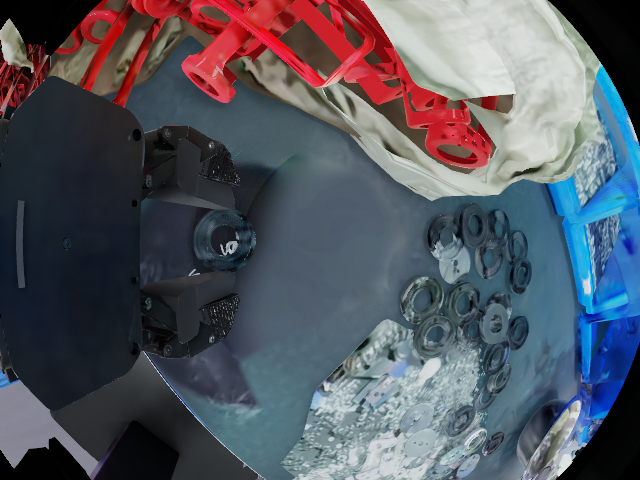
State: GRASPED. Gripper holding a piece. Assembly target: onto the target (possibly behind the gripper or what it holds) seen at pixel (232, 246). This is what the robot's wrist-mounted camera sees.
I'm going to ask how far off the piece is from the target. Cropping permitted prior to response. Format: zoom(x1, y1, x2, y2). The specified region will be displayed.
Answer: zoom(150, 180, 250, 280)
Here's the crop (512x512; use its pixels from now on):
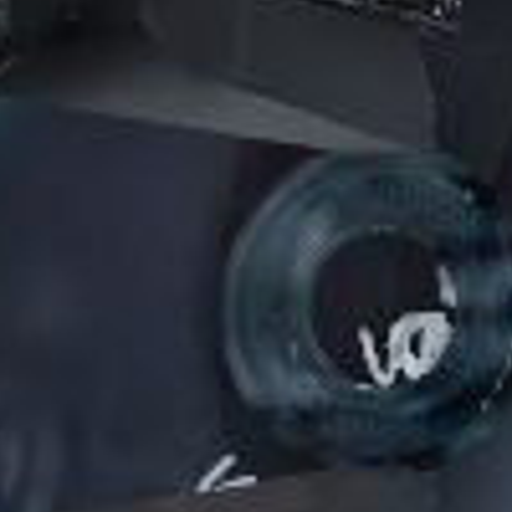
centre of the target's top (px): [421, 342]
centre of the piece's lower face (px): [384, 309]
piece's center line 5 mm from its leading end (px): [376, 308]
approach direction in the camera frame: [-0.21, 0.02, 0.98]
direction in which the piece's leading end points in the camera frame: [-0.13, 0.02, 0.99]
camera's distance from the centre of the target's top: 20.3 cm
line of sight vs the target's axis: 7°
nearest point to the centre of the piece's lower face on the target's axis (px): [418, 342]
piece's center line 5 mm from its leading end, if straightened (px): [379, 308]
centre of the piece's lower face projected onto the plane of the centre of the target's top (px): [387, 309]
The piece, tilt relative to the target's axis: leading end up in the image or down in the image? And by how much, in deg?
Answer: Unclear from this view: somewhere between 14° up and 16° down. A closer look or another angle would help.
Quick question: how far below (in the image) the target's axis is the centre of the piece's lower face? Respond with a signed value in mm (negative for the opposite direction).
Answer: -4.8
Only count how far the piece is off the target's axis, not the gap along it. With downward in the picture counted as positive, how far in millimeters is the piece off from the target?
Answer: -4.8 mm
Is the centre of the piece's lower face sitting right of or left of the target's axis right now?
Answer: left
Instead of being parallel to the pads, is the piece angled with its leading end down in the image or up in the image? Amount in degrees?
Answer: Unclear from this view: somewhere between 23° up and 6° down. I'd look again from closer, or from another side.
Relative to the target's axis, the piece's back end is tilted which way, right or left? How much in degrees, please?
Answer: Unclear from this view: somewhere between 12° left and 19° right. A closer look or another angle would help.
